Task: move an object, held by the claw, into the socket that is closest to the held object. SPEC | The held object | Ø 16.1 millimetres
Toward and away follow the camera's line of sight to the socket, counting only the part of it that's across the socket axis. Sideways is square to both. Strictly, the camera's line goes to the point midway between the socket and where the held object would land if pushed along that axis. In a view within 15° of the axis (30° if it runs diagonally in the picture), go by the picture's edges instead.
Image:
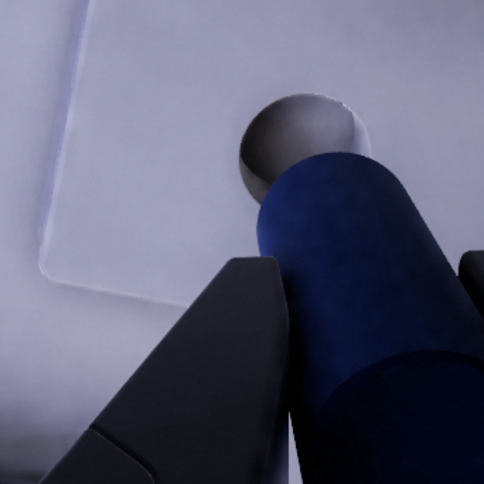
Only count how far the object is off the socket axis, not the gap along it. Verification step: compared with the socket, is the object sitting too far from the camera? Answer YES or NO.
NO

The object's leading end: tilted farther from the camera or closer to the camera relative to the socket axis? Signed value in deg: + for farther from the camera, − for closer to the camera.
0.7

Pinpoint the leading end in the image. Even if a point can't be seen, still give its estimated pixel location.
[335, 226]

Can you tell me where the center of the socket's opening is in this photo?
[304, 157]

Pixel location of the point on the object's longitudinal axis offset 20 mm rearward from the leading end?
[362, 300]

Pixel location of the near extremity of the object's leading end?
[307, 156]

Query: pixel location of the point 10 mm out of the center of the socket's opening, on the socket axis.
[313, 180]

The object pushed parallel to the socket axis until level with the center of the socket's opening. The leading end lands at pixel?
[300, 137]
